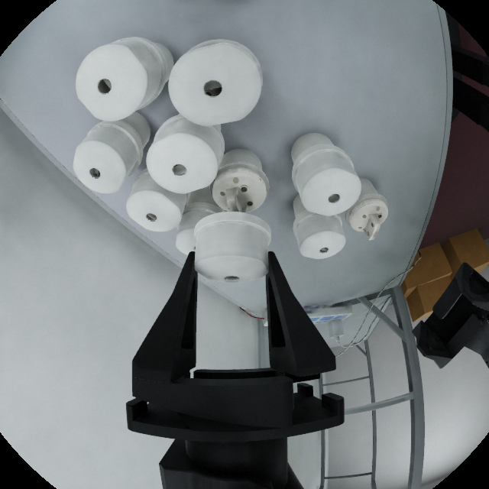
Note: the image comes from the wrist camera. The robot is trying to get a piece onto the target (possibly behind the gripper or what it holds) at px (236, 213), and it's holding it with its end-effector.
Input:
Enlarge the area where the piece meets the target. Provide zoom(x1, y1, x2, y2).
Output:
zoom(160, 190, 280, 310)
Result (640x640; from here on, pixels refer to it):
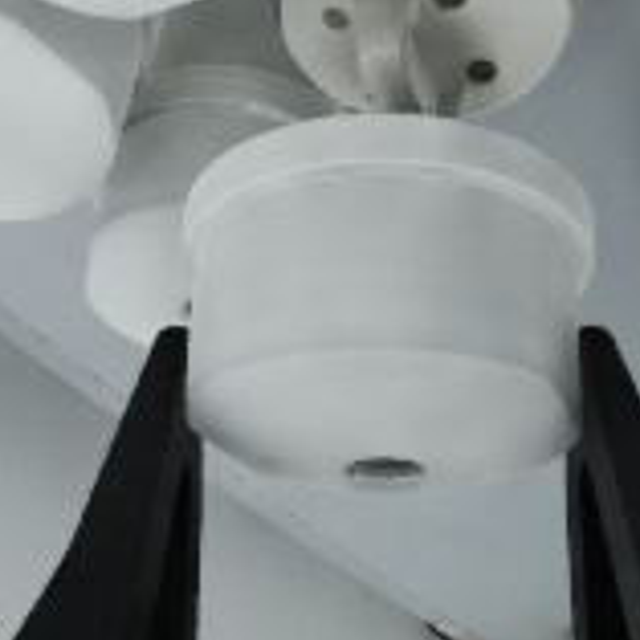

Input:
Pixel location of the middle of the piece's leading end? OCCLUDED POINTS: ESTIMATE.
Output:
(388, 230)

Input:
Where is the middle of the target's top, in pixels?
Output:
(407, 125)

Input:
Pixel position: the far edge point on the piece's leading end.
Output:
(387, 317)

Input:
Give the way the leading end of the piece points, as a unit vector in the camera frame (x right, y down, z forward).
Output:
[-0.01, -0.89, 0.45]

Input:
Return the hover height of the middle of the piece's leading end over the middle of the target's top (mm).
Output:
20.3 mm

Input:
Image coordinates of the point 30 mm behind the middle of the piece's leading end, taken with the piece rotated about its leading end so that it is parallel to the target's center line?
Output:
(382, 444)

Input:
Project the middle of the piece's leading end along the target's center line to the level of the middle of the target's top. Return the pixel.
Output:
(392, 113)

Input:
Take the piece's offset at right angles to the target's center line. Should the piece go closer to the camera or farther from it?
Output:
Farther

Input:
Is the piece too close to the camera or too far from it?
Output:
Too close

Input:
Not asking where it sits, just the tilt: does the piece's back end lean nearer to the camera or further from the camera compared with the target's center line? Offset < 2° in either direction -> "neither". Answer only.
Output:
further

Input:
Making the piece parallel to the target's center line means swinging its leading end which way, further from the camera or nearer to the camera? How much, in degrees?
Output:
further, 9°

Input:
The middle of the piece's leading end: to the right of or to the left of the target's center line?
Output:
left

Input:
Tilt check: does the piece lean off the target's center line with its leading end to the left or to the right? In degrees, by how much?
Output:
left, 1°
